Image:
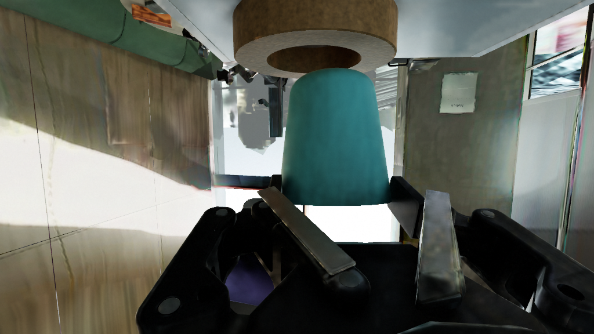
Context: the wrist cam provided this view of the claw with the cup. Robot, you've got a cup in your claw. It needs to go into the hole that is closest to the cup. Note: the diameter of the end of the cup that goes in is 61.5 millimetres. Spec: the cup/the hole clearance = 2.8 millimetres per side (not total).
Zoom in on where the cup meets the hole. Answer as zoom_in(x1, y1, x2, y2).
zoom_in(190, 30, 420, 260)
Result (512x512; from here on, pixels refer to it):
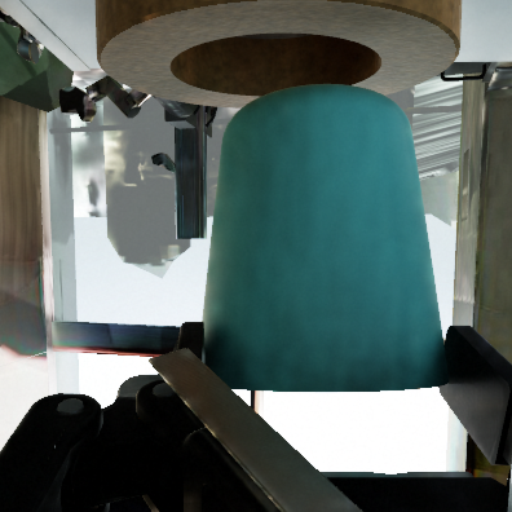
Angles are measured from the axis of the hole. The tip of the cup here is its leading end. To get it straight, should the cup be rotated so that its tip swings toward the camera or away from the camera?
Toward the camera
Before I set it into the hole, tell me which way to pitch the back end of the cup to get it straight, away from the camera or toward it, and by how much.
Away from the camera by 9°
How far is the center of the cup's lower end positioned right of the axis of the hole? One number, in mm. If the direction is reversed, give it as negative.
12.7
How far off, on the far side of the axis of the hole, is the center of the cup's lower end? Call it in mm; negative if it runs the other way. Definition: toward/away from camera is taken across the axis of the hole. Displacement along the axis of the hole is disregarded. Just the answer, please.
-3.9
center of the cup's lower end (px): (314, 112)
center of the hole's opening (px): (274, 70)
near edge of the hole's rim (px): (270, 33)
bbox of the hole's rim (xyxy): [170, 33, 381, 96]
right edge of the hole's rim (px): (380, 67)
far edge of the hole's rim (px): (277, 96)
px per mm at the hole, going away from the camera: 0.9
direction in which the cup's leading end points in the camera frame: [-0.01, -1.00, 0.05]
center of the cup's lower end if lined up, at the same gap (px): (274, 116)
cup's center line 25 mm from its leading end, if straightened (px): (313, 192)
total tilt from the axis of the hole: 9°
